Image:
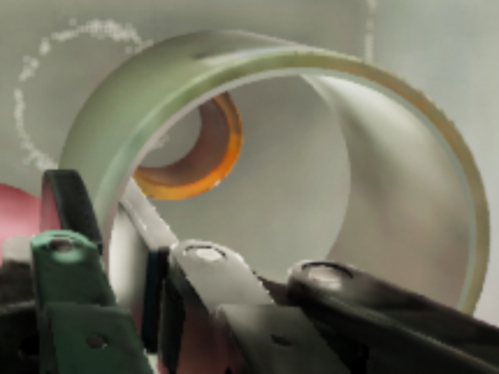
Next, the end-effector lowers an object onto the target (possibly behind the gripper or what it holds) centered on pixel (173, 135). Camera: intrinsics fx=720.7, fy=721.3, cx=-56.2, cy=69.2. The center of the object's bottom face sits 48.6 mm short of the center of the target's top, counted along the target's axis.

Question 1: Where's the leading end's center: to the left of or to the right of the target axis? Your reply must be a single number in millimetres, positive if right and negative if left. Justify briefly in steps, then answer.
Leading end at (211, 189), target at (173, 135)
Gap along the axis ≈ 48.6 mm
Pushed straight on, it lands at (159, 152)
Its miss has a component of 13.9 px left
Scale that way ≈ 2.96 px/mm
Offset = 13.9 / 2.96 = 4.7 mm
Final answer: -4.7
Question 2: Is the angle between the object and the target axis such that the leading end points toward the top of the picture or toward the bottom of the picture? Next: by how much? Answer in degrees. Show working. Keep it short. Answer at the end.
Leading end at (211, 189)
30 mm back along its center line: (257, 229)
If it were straight, that would be at (258, 223)
The difference has a component of 6.6 px toward the bottom of the picture
At about 4.24 px/mm, that's 6.6 / 4.24 = 1.6 mm
Its rear end leans asin(1.6 / 30) = 3° that way, so its leading end points toward the top of the picture
Final answer: 3° up
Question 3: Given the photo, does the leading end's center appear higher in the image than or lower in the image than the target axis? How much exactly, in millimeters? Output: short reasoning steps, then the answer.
Leading end at (211, 189), target at (173, 135)
Gap along the axis ≈ 48.6 mm
Pushed straight on, it lands at (159, 152)
Its miss has a component of 16.8 px toward the bottom of the picture
Scale that way ≈ 2.92 px/mm
Offset = 16.8 / 2.92 = 5.8 mm
Final answer: 5.8 mm lower
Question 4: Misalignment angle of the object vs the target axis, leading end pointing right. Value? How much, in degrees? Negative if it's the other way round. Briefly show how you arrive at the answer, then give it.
Leading end at (211, 189)
30 mm back along its center line: (257, 229)
If it were straight, that would be at (258, 223)
The difference has a component of 0.9 px left
At about 4.35 px/mm, that's 0.9 / 4.35 = 0.2 mm
Its rear end leans asin(0.2 / 30) = 0° that way
Final answer: 0
